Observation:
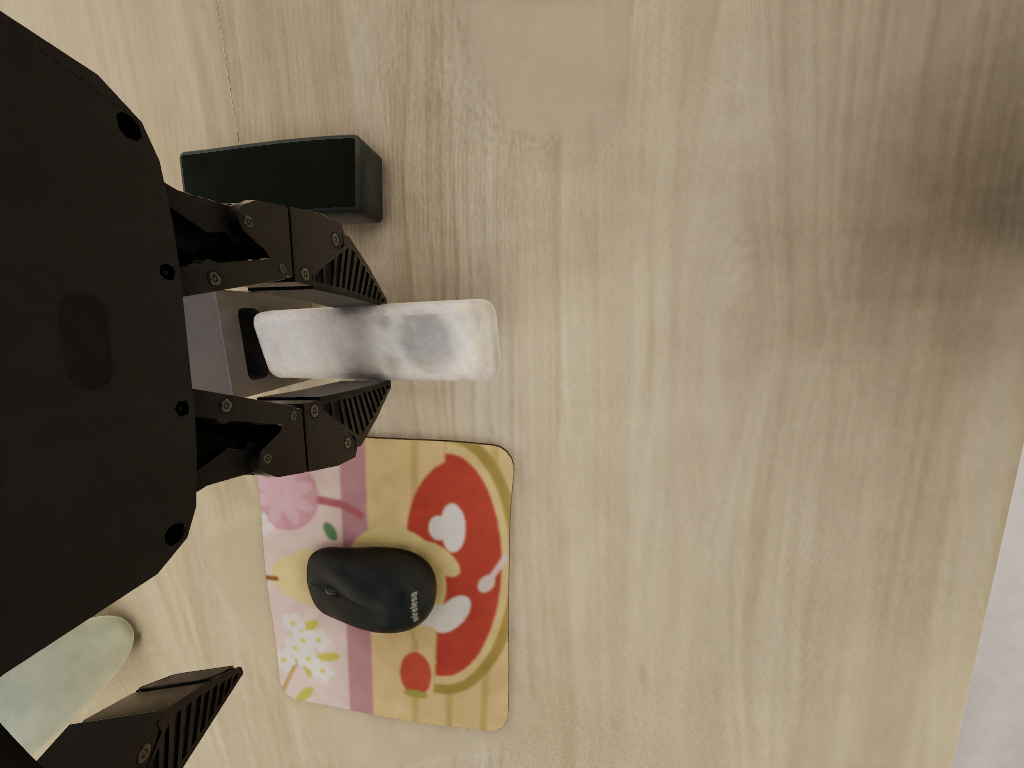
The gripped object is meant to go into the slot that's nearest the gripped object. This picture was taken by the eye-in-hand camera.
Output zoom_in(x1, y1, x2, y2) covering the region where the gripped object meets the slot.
zoom_in(130, 200, 440, 510)
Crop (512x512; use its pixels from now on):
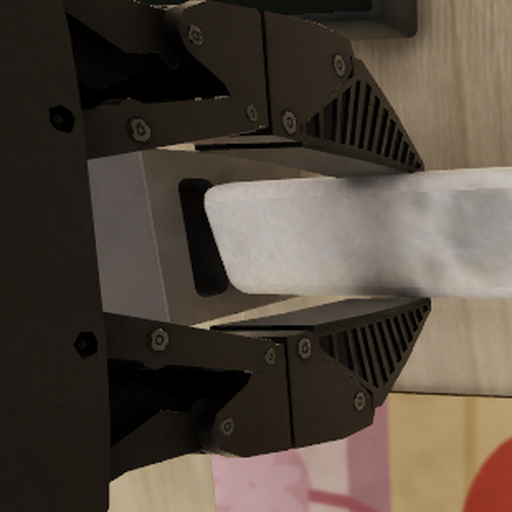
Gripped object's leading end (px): (227, 238)
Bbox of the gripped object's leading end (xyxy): [201, 192, 251, 283]
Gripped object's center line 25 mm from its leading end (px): (280, 237)
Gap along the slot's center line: 4 mm
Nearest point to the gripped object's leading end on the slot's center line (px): (215, 237)
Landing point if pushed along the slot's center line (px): (216, 238)
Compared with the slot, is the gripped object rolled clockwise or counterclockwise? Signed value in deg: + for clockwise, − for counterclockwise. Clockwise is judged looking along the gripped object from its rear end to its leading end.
-10
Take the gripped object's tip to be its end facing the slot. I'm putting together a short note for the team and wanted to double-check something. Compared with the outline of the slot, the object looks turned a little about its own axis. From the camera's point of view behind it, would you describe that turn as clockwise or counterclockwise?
Counterclockwise
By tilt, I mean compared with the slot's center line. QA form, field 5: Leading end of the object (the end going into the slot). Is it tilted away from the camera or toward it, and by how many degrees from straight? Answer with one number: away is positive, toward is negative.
12°
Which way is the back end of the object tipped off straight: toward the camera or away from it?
The back end is tipped toward the camera.
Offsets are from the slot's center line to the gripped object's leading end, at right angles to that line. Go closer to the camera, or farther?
Closer.
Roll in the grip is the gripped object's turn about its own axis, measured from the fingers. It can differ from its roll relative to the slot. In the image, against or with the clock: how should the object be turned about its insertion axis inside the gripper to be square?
with the clock
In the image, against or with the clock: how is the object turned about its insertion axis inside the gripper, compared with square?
against the clock
